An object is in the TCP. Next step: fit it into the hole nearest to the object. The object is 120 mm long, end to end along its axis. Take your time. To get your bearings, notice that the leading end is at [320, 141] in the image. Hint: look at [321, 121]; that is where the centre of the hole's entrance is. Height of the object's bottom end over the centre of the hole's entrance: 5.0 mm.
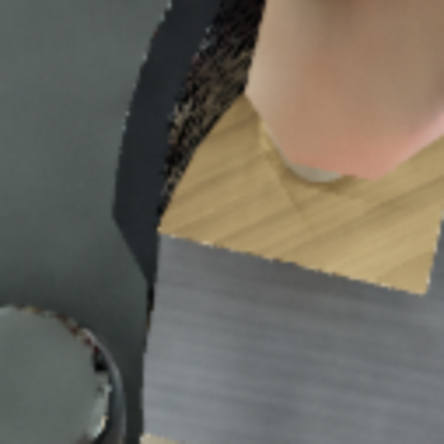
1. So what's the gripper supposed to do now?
Tilt the object's rear end 10 degrees toward the bottom of the picture, pivoting on its leading end. Move the object 0.6 mm to the right and 1.9 mm toward the top of the picture. Then slide it straight in.
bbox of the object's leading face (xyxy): [279, 100, 360, 182]
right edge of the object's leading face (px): [360, 140]
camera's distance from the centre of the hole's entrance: 23.4 cm
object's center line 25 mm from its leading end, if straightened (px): [345, 149]
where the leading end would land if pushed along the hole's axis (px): [315, 139]
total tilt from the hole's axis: 11 degrees
